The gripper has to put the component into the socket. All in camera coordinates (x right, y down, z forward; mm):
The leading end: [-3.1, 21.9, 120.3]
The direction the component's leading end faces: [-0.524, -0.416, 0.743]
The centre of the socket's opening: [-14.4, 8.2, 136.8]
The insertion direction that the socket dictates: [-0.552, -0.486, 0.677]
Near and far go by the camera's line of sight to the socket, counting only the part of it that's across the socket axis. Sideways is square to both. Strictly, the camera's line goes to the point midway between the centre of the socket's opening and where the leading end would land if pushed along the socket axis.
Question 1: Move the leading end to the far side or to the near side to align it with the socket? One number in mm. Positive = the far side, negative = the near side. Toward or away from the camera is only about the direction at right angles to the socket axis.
0
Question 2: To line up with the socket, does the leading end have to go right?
yes
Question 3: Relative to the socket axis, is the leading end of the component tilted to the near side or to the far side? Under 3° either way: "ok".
far side
